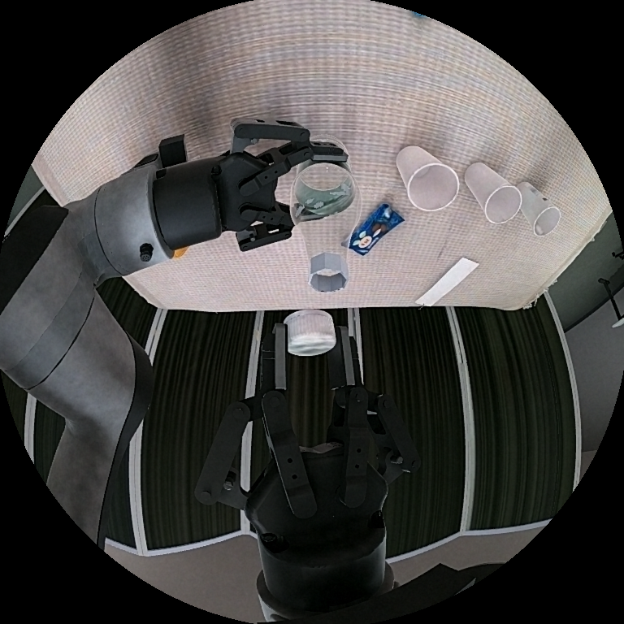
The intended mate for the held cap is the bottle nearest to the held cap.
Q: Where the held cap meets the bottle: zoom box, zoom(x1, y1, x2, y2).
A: zoom(250, 250, 360, 360)
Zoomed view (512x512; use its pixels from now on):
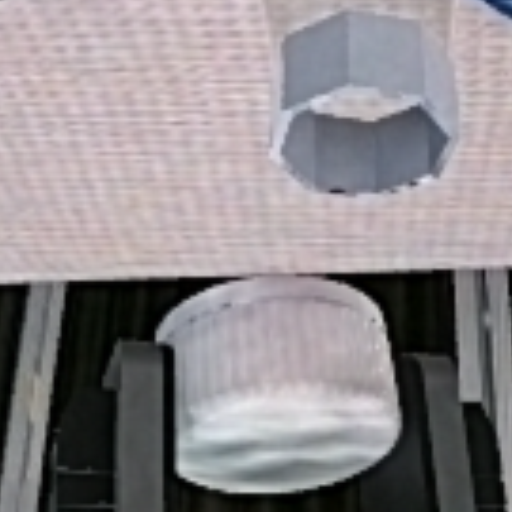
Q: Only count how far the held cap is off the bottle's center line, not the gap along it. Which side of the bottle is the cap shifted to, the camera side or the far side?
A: The far side, 15 mm.
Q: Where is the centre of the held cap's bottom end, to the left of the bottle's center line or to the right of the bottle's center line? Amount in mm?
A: Left, 12 mm
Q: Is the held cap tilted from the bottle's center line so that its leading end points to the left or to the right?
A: Left
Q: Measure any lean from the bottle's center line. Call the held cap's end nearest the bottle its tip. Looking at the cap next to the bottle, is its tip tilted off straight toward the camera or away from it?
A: Its tip is tilted off away from the camera.
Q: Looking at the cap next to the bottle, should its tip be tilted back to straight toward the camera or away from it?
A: Its tip should be tilted back toward the camera.
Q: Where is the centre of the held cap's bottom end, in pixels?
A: [269, 338]
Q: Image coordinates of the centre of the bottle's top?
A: [363, 146]
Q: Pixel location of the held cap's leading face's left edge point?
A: [155, 349]
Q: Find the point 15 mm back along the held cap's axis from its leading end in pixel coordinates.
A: [280, 438]
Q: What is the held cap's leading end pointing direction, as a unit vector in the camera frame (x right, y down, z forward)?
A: [-0.10, -0.83, 0.54]
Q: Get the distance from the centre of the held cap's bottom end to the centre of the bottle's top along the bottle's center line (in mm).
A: 22 mm
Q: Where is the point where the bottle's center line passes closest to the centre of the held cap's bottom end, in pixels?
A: [366, 288]
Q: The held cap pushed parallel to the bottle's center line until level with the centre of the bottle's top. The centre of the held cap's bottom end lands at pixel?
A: [274, 205]
